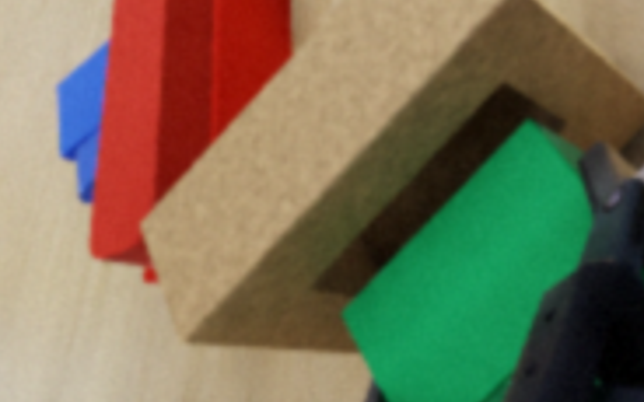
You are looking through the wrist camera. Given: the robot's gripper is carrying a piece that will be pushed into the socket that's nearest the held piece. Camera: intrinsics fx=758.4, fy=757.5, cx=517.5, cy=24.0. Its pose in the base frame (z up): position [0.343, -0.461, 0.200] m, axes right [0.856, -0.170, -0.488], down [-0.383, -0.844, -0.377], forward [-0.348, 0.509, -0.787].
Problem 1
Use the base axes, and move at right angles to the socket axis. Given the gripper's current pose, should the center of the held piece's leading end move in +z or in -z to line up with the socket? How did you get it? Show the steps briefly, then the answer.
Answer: Move right ≈ -0.9 mm, along [0.83, 0.44, -0.34]
Move away from the camera ≈ -7.9 mm, along [-0.30, -0.16, -0.94]
z: -0.9 × -0.34 + -7.9 × -0.94 = 7.7 mm
Answer: +z

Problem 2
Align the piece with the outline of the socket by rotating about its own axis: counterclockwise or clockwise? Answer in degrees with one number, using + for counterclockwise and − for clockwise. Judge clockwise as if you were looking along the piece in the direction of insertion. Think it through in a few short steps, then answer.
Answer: Across its leading end, its midline runs from (380,318) to (558,135)
Matched to the socket, that would run from (381,318) to (558,135)
So it's rolled about 1° clockwise
Answer: 1

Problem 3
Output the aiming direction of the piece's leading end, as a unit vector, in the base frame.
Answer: [-0.46, 0.89, 0.02]

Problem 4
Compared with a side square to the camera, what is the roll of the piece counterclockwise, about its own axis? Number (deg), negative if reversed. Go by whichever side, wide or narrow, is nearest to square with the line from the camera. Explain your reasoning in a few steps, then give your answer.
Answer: Across its leading end, its midline runs from (380,318) to (558,135)
Square to the camera, that would run from (358,310) to (571,151)
So it's rolled about 19° counterclockwise
Answer: 19

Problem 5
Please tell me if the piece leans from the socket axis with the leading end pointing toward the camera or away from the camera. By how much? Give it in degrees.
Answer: 1° toward

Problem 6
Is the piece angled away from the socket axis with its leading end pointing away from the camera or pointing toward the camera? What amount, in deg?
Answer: 1° toward

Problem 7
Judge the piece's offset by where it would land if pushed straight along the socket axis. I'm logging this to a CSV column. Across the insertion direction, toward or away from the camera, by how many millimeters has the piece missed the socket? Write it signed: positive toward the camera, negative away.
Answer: -7.9

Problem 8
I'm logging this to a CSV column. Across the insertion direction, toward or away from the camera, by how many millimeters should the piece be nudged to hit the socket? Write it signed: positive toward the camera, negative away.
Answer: 7.9

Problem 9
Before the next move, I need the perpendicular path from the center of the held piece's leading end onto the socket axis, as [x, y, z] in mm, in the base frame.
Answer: [1.6, 0.9, 7.7]

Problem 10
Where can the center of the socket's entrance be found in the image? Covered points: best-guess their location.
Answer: (445,201)

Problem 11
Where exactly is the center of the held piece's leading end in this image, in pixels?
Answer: (468,228)

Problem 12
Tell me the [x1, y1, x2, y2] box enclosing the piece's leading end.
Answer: [338, 117, 584, 322]

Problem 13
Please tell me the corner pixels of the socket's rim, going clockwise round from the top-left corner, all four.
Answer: (503,81), (568,123), (396,303), (306,289)

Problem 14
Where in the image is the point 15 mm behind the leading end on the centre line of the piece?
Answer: (501,275)

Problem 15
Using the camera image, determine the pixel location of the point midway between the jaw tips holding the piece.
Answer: (517,281)

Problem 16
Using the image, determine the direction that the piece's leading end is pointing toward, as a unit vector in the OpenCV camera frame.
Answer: [-0.55, -0.58, 0.60]

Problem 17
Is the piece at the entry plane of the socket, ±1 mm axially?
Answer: No

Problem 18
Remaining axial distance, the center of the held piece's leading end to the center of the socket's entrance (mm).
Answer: 5.2 mm

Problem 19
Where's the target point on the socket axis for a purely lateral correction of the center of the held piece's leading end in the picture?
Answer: (456,217)

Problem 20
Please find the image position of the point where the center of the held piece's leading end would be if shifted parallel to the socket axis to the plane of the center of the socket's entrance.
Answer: (457,212)
